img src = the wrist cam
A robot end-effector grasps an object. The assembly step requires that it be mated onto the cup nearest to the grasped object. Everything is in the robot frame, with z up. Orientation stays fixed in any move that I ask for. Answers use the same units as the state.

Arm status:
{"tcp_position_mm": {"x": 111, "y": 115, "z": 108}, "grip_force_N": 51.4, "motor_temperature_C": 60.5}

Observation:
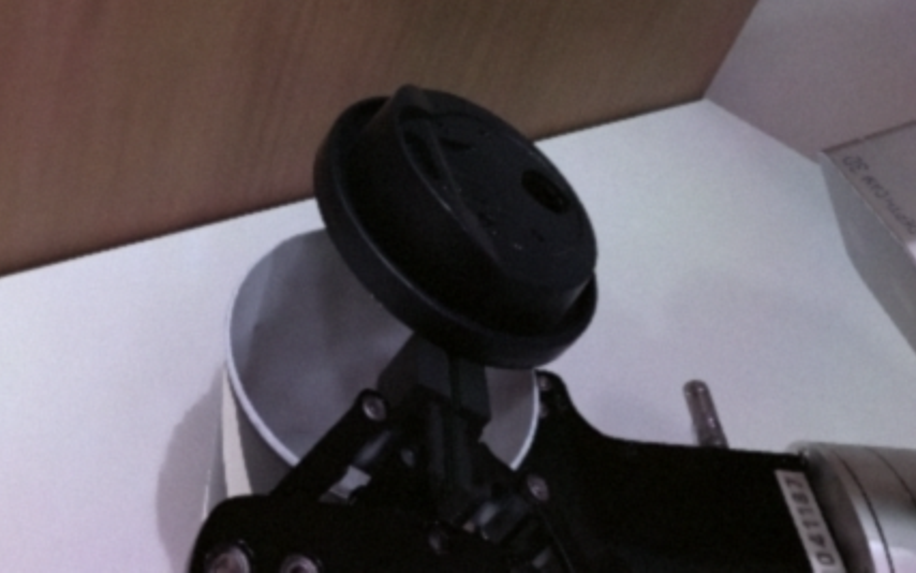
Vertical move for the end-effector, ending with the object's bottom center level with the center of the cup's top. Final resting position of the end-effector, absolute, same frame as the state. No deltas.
{"x": 111, "y": 115, "z": 81}
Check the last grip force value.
51.4 N
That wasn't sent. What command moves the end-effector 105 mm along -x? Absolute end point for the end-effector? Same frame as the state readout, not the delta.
{"x": 6, "y": 115, "z": 108}
